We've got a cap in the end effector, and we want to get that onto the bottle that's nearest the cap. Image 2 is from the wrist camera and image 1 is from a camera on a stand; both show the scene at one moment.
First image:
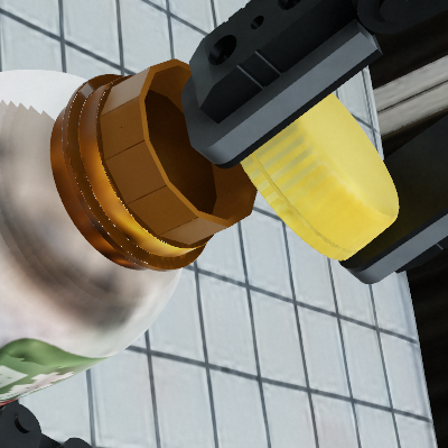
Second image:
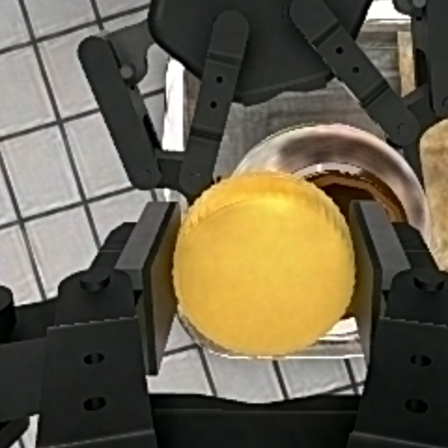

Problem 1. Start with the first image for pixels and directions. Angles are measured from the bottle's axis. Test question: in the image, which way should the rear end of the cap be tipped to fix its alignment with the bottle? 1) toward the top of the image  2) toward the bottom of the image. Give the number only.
2

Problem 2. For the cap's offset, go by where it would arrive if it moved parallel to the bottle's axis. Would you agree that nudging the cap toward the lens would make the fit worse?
No

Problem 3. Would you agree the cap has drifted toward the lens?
No

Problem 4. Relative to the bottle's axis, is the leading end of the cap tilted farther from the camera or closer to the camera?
Closer

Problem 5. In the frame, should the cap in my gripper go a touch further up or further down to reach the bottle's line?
up

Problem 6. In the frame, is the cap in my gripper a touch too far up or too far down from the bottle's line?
down

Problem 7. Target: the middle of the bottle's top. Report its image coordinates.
[202, 141]

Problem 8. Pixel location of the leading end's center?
[286, 177]

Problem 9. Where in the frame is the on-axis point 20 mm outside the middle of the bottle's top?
[285, 101]

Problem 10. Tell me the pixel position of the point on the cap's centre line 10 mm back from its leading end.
[326, 146]

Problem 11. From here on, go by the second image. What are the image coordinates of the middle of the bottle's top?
[337, 249]

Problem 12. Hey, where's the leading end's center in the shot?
[264, 252]

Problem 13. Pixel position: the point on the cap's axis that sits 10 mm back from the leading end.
[263, 272]

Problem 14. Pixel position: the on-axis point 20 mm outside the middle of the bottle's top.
[347, 262]

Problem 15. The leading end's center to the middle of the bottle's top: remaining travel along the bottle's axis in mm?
7 mm

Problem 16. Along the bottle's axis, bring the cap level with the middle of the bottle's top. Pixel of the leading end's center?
[264, 248]

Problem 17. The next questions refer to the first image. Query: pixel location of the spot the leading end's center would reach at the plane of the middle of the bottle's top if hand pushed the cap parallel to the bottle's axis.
[260, 189]

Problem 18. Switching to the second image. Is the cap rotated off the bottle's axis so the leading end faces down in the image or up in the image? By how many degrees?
Up, 17.9°

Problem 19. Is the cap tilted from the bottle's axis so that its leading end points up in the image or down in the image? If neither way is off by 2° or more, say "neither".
Up
